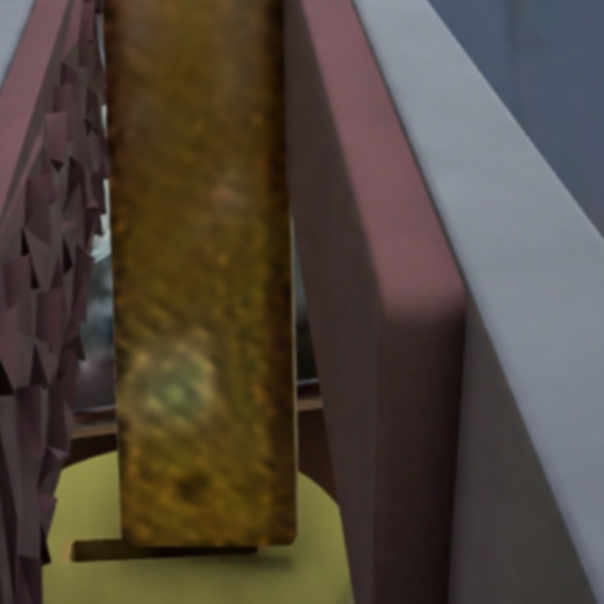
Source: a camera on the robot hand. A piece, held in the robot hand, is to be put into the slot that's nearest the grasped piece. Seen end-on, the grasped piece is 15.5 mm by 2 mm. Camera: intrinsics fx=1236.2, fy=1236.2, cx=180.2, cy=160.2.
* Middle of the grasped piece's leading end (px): (207, 548)
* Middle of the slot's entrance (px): (164, 547)
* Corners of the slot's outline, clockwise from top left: (72, 540), (257, 531), (258, 553), (69, 562)
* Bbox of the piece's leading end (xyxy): [119, 535, 296, 561]
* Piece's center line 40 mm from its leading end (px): (192, 94)
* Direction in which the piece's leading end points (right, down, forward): [0.03, 0.97, 0.23]
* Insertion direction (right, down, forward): [0.06, 0.94, 0.33]
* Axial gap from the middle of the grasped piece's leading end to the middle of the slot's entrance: 0.9 mm
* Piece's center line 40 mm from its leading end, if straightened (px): (177, 108)
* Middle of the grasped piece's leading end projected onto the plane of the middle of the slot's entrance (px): (208, 556)
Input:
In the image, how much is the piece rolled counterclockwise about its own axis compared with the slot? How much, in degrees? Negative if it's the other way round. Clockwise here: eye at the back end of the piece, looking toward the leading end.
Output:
-10.4
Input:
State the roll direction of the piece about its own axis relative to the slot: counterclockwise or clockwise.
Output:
Clockwise
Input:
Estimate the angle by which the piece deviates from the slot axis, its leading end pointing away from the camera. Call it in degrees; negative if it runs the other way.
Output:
-5.9
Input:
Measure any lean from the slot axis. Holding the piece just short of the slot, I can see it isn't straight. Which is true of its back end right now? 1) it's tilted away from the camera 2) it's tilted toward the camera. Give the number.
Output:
1
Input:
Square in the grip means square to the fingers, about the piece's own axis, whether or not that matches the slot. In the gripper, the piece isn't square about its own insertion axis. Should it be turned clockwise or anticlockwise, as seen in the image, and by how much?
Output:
anticlockwise, 10.2°
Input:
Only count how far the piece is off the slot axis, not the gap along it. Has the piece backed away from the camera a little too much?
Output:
No
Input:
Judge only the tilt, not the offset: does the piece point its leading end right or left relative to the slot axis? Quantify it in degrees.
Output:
Left, 1.9°
